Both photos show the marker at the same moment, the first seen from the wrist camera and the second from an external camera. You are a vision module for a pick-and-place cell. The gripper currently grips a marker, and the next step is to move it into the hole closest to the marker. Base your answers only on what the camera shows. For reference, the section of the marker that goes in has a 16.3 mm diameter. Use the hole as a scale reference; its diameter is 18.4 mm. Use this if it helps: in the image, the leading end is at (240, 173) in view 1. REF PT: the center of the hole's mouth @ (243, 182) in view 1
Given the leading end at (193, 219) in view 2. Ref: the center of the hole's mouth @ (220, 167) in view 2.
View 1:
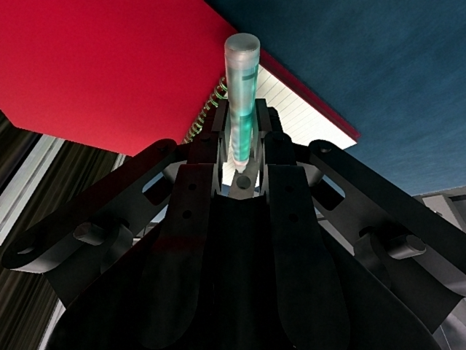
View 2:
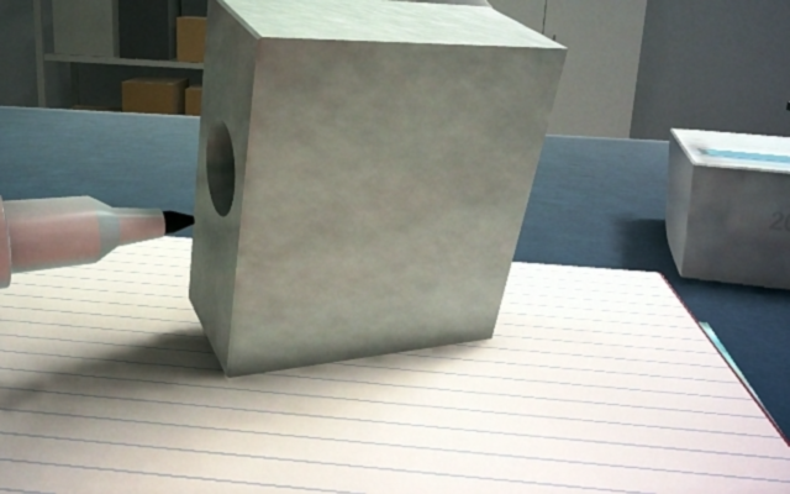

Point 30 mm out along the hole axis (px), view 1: (246, 171)
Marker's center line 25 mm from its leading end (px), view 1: (240, 163)
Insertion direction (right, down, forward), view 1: [-0.04, 0.43, 0.90]
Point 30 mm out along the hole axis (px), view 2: (48, 173)
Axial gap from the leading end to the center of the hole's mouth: 6.3 mm
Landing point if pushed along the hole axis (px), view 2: (226, 217)
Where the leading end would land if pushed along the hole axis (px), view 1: (240, 175)

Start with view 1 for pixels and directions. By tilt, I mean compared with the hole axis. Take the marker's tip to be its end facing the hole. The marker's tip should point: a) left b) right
a

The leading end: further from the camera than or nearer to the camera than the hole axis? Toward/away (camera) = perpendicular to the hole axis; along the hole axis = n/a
Further

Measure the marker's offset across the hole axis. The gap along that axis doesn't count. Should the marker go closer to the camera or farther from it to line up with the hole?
Closer

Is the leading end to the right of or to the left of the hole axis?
Left

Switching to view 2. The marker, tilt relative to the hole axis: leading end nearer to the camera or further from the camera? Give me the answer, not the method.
Further

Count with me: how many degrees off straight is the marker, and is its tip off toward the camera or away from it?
4 degrees, away from the camera.
